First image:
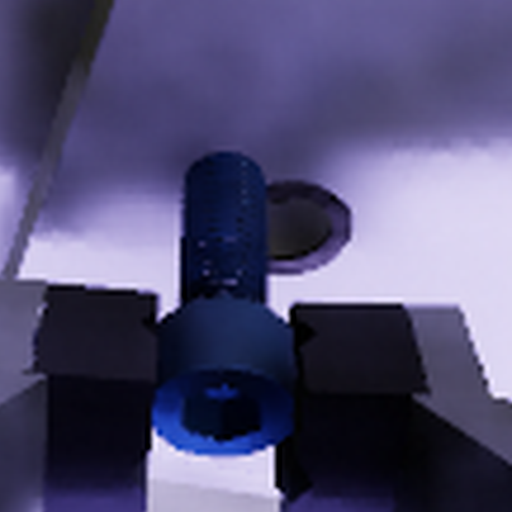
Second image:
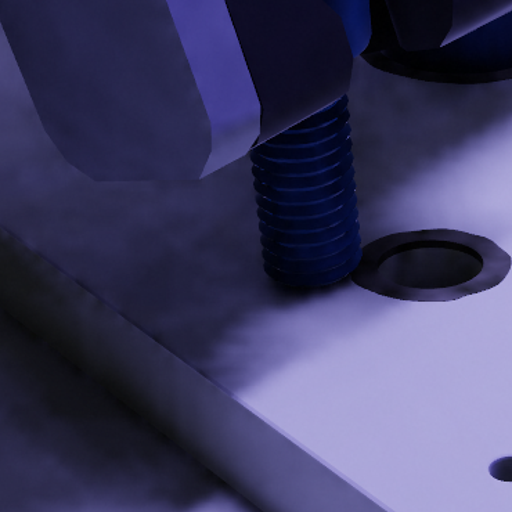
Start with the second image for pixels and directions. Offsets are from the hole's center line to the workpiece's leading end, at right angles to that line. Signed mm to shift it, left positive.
-9.5 mm
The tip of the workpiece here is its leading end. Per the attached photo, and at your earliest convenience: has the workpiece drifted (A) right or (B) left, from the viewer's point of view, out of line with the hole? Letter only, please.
B
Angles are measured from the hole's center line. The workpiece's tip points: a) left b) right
b
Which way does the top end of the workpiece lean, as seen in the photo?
Left
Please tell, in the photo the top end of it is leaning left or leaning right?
left
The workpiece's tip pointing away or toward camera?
away
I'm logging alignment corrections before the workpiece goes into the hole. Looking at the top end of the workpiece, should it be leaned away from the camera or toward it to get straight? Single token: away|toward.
away
